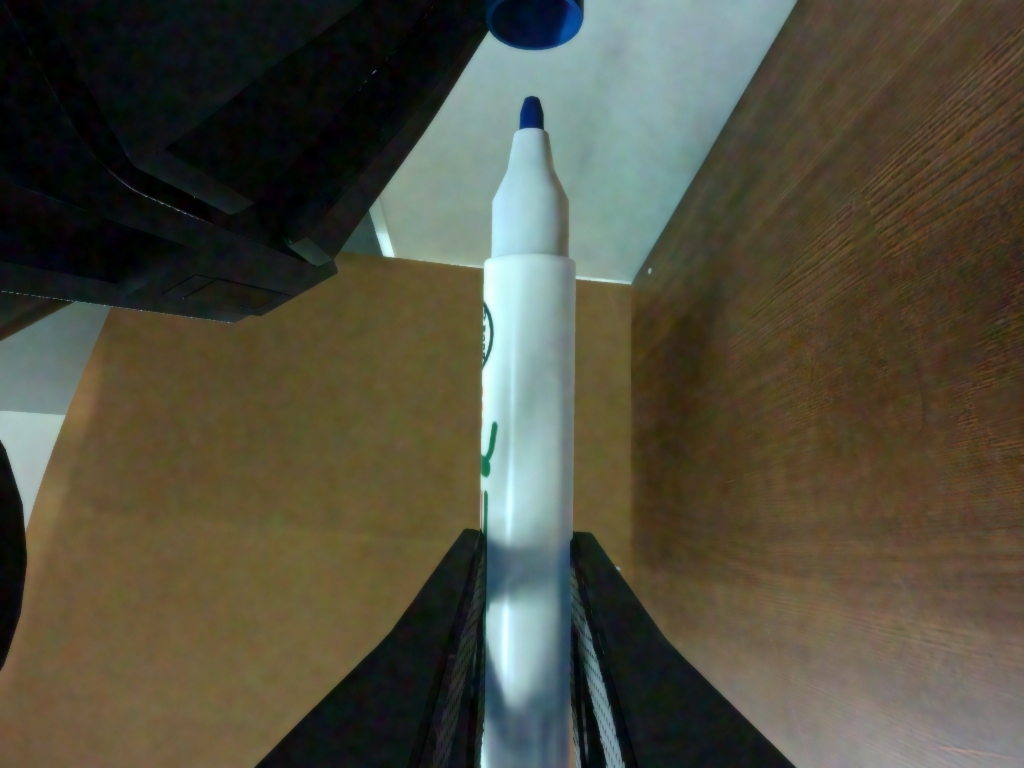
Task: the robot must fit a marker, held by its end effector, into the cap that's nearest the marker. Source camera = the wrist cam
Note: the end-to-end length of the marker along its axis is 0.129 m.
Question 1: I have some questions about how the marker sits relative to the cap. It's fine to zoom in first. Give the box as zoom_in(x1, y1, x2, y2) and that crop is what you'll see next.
zoom_in(370, 0, 730, 360)
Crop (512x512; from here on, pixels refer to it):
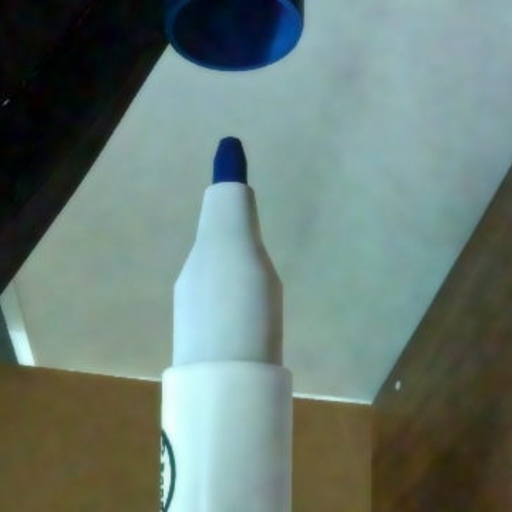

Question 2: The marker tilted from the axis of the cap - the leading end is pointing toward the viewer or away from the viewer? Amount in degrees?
0.2° toward

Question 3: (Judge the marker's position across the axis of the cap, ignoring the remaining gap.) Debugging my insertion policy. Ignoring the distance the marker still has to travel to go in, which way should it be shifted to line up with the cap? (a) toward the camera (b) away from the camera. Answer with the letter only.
a

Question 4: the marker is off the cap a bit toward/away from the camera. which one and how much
away, 4.7 mm

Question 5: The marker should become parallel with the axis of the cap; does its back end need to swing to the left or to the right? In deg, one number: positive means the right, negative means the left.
-0.4
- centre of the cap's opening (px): (233,31)
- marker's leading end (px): (230,136)
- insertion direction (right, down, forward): [0.02, -1.00, -0.04]
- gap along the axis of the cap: 9.1 mm
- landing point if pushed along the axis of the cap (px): (231,57)
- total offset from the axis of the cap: 4.7 mm
